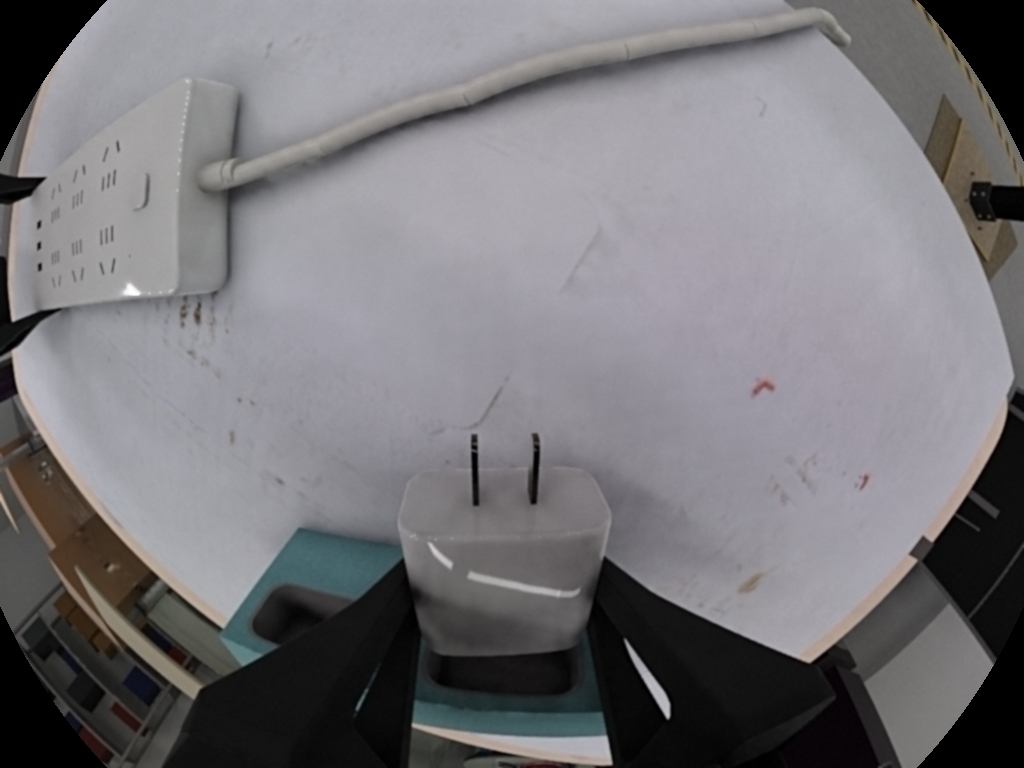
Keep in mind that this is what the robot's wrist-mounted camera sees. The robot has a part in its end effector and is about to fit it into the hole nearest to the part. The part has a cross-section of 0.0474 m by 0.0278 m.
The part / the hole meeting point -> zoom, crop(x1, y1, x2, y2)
crop(290, 290, 740, 740)
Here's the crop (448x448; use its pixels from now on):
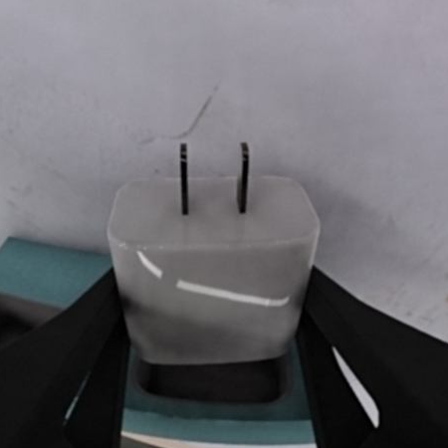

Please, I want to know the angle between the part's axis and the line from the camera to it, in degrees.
36

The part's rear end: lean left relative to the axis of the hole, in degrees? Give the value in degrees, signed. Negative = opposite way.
-1

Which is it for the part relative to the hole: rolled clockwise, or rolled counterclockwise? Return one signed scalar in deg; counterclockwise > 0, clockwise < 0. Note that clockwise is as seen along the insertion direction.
+9

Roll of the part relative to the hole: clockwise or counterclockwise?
counterclockwise

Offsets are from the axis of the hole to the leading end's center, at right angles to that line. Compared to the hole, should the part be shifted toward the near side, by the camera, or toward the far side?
Toward the near side, 2.6 mm.

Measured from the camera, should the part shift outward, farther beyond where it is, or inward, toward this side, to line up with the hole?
Inward

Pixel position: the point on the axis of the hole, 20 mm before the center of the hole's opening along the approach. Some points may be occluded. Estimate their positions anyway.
(211, 333)

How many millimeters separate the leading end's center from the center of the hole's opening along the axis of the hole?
18.1 mm

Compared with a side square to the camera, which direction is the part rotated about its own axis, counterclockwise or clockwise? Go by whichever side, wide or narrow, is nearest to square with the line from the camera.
counterclockwise

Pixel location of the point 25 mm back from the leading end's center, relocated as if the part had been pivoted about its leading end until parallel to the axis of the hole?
(210, 277)

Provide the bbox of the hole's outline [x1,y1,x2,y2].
[131, 324, 288, 403]

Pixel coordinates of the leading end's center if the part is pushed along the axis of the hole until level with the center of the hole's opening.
(212, 358)

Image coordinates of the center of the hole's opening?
(212, 364)

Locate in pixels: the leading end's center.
(211, 329)

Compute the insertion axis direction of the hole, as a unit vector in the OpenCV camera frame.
[0.00, 0.94, 0.33]

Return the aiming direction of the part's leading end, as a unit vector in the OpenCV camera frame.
[-0.02, 0.95, 0.32]

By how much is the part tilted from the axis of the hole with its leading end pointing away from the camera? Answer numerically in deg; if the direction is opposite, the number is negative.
-1
